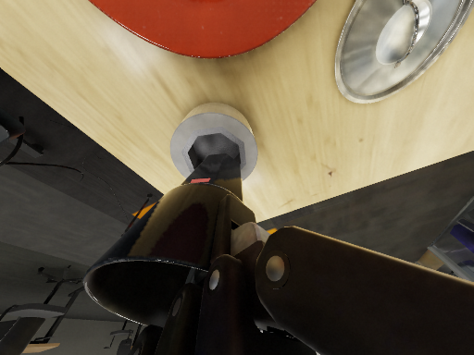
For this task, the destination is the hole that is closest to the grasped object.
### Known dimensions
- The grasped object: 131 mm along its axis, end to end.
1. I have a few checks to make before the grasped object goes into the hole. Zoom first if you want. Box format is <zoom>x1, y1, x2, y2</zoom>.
<zoom>70, 40, 310, 280</zoom>
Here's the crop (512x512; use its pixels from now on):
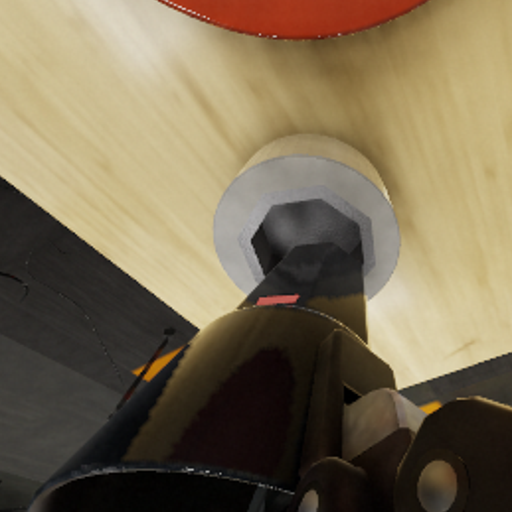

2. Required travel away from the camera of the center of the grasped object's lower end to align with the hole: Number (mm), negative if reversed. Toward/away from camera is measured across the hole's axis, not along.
-17.3

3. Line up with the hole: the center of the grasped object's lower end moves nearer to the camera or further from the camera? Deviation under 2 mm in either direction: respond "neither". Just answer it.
nearer

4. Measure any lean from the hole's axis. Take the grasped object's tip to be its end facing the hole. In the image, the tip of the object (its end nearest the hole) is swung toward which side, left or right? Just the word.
right

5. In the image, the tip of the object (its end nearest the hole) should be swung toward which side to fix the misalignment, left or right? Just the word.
left

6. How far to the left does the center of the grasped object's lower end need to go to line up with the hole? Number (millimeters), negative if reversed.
8.7

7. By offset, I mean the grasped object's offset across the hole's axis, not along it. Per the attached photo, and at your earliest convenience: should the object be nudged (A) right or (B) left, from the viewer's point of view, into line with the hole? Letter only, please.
B

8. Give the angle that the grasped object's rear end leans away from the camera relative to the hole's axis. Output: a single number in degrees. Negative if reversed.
-8

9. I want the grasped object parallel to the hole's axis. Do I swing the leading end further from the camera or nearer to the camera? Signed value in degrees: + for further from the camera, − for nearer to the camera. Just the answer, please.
-8
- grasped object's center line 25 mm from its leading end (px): (314, 305)
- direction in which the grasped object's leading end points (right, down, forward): [0.06, -0.49, 0.87]
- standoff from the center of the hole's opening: 5.3 mm
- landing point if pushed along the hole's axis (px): (322, 278)
